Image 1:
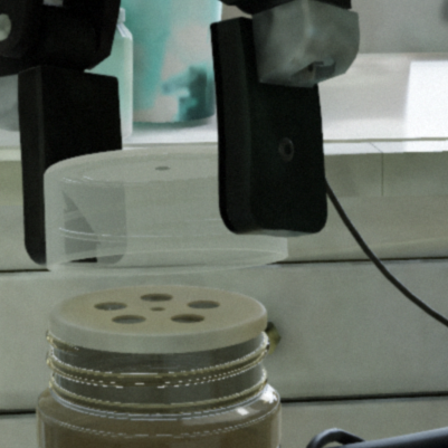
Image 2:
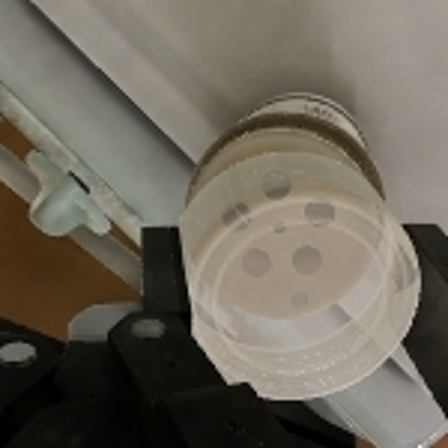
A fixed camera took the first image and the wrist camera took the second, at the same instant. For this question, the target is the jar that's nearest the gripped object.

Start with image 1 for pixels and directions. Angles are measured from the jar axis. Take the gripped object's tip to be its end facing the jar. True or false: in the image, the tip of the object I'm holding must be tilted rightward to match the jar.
False
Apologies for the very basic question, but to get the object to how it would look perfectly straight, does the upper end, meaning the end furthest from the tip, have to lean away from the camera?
No
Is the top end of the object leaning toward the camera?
No
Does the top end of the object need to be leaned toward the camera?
Yes
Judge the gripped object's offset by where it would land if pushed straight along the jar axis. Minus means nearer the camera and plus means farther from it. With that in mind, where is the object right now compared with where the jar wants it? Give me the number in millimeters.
+3.9 mm
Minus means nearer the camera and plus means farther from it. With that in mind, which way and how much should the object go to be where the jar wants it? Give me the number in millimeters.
-3.9 mm
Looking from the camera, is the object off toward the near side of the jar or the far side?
Far side
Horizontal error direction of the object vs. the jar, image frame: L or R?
R
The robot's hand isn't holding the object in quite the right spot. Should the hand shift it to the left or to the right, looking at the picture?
It should shift it to the left.
